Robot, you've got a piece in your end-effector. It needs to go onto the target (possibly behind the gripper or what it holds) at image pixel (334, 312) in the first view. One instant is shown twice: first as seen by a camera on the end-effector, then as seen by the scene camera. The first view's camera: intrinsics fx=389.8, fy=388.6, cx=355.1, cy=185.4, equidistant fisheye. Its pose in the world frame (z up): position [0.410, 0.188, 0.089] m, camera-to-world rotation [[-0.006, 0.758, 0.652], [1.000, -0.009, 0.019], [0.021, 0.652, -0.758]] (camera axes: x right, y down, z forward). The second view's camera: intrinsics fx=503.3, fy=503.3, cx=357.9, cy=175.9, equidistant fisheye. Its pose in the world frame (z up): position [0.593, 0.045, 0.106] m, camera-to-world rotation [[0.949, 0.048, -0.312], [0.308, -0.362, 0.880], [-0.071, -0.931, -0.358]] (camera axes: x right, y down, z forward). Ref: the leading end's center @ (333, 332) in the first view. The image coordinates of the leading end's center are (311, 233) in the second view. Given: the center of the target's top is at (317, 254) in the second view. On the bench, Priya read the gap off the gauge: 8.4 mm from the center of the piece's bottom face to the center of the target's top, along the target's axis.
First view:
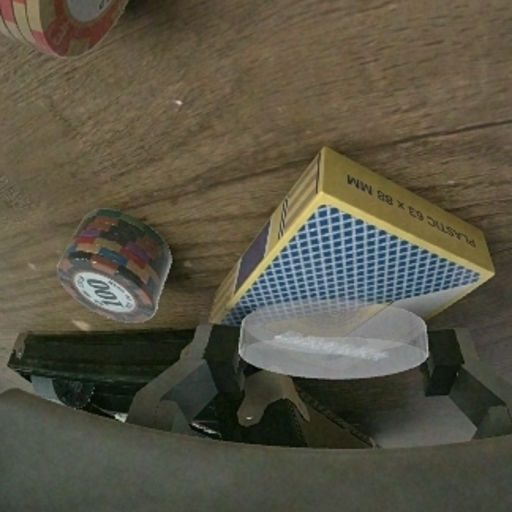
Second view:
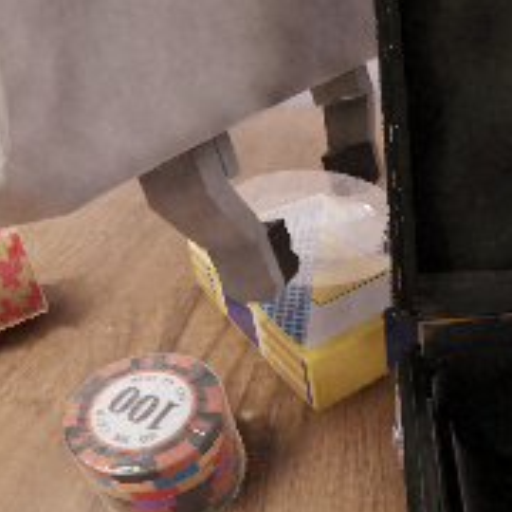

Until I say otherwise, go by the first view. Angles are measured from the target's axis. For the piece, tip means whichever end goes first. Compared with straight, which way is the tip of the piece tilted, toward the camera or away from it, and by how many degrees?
Toward the camera, 10.2°
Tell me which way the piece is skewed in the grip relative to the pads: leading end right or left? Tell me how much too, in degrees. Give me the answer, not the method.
left, 0.2 degrees
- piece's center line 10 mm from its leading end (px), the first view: (333, 361)
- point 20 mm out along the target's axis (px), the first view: (334, 365)
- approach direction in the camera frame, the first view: [-0.02, -0.65, 0.76]
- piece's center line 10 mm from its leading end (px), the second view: (313, 207)
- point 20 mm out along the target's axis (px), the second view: (310, 202)
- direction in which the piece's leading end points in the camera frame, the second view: [-0.10, 0.91, 0.41]
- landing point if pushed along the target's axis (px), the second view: (314, 254)
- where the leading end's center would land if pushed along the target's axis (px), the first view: (334, 311)
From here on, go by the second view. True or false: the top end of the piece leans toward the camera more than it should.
True
